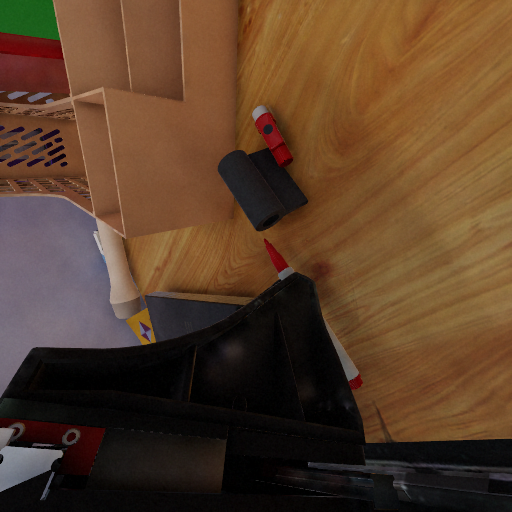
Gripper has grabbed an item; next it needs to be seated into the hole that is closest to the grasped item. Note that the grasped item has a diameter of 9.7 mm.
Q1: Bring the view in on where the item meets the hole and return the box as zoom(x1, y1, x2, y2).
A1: zoom(220, 190, 320, 290)
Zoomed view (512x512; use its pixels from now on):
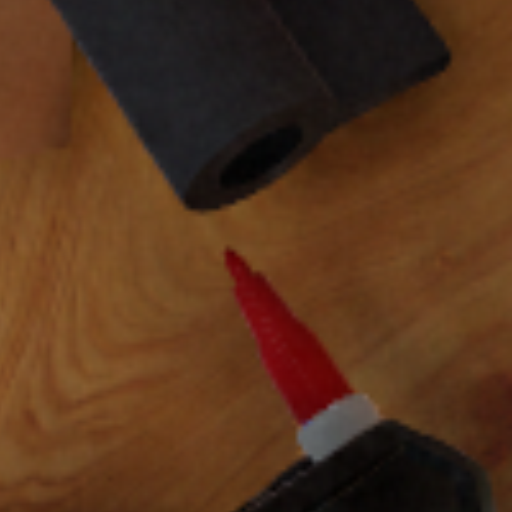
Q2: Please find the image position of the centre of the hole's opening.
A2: (261, 157)
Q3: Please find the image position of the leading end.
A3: (226, 249)
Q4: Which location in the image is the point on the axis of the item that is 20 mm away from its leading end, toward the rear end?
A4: (312, 385)
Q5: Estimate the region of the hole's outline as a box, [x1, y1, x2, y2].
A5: [218, 125, 303, 188]
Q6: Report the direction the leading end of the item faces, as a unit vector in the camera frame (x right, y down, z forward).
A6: [-0.50, -0.82, 0.27]
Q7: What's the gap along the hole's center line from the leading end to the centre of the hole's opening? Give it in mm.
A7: 6.1 mm
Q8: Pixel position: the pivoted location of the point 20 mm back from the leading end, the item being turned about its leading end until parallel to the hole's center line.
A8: (314, 385)
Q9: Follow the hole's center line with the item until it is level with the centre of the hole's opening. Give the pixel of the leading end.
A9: (200, 210)
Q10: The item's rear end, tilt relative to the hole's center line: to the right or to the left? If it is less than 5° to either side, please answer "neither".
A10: neither
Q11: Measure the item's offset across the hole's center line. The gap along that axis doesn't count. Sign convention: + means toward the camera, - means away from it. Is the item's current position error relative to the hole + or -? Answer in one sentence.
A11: The error is -.
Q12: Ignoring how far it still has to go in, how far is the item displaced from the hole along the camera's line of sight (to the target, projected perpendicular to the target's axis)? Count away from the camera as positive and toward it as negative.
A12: +3.9 mm
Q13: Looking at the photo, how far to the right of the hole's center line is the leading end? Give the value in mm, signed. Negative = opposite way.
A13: -9.7
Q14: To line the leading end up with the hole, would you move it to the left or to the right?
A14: Right
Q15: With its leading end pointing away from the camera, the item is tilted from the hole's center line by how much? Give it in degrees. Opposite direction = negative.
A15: 2
